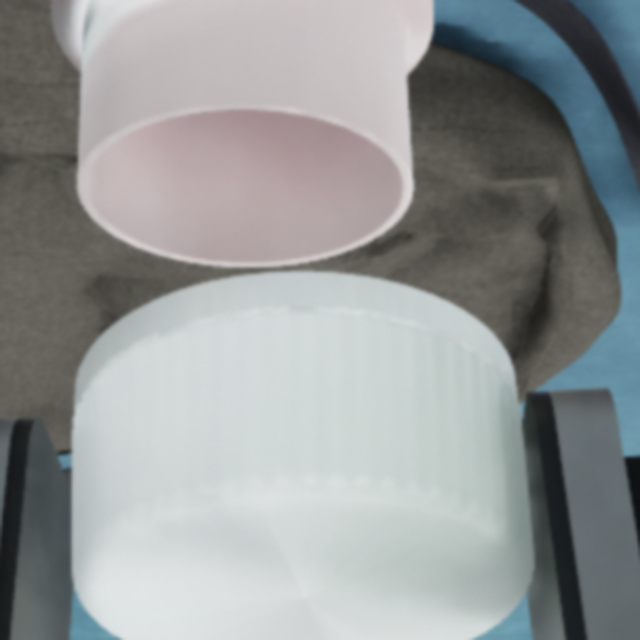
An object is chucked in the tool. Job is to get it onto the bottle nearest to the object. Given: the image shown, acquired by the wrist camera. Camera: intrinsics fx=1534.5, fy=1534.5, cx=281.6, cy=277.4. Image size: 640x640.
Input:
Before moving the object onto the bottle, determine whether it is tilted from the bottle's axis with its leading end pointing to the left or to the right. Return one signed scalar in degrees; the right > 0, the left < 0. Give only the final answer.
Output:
-1
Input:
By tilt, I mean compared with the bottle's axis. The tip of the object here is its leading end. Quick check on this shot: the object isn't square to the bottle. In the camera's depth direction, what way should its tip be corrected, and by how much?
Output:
Toward the camera, 10°
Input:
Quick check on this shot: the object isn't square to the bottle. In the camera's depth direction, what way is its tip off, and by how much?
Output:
Away from the camera, 10°
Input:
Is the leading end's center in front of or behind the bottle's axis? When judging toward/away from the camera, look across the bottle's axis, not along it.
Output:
In front
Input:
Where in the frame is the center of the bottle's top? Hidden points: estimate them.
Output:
(246, 195)
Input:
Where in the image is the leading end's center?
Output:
(296, 397)
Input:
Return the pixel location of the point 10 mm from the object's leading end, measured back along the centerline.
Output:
(299, 494)
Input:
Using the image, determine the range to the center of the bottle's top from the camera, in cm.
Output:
15.7 cm
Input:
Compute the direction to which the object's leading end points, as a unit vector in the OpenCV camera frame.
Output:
[-0.02, -0.82, 0.58]
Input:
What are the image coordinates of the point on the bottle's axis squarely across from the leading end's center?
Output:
(247, 414)
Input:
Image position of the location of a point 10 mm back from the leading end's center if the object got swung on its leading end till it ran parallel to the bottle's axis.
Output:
(297, 501)
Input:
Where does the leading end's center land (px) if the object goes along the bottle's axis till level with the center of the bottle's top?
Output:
(291, 173)
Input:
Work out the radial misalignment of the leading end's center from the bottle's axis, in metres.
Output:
0.0065
